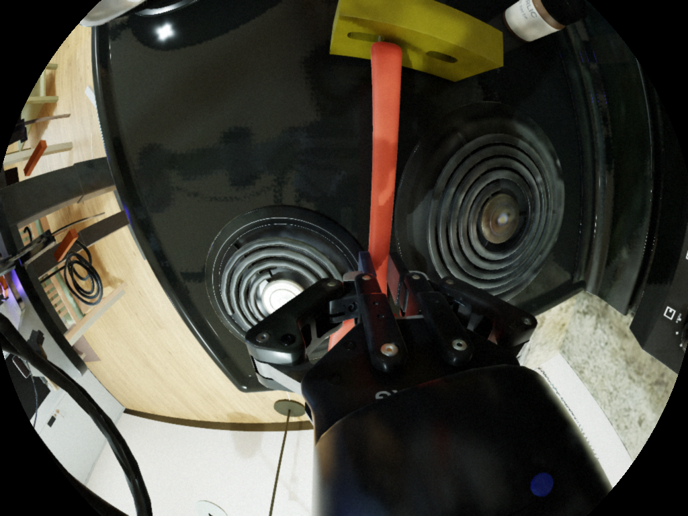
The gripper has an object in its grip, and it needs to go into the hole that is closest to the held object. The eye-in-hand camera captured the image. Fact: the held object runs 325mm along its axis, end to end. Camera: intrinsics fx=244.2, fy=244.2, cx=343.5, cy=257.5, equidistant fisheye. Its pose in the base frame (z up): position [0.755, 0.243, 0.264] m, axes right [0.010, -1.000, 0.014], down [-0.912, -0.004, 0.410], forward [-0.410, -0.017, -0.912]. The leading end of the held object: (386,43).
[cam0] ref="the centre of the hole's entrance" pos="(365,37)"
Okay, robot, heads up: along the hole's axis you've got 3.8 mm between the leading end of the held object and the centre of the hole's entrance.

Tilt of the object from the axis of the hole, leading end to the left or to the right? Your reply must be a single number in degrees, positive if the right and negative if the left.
-4

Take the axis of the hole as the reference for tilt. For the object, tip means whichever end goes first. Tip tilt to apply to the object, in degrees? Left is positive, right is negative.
-4°

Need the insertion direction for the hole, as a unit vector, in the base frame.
[1.00, -0.08, 0.00]

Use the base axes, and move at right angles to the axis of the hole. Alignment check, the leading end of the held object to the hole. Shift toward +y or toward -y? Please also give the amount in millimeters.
13.3 mm +y

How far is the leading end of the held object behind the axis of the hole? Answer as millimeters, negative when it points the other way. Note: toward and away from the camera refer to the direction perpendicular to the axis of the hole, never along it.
-0.9

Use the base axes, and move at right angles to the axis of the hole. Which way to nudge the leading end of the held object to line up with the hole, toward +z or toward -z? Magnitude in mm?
2.1 mm -z

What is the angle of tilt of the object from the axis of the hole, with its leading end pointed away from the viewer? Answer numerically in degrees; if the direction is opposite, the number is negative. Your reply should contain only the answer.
0

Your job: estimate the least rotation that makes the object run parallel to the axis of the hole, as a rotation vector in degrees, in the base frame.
[0, 0, -4]

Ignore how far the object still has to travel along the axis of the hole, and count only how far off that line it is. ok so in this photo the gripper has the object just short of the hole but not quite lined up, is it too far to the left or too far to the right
too far to the right

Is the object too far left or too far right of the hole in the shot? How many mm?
Right, 13.4 mm
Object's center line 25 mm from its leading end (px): (386,76)
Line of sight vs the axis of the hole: 62°
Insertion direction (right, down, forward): [0.09, -0.91, -0.41]
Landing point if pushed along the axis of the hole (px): (386,38)
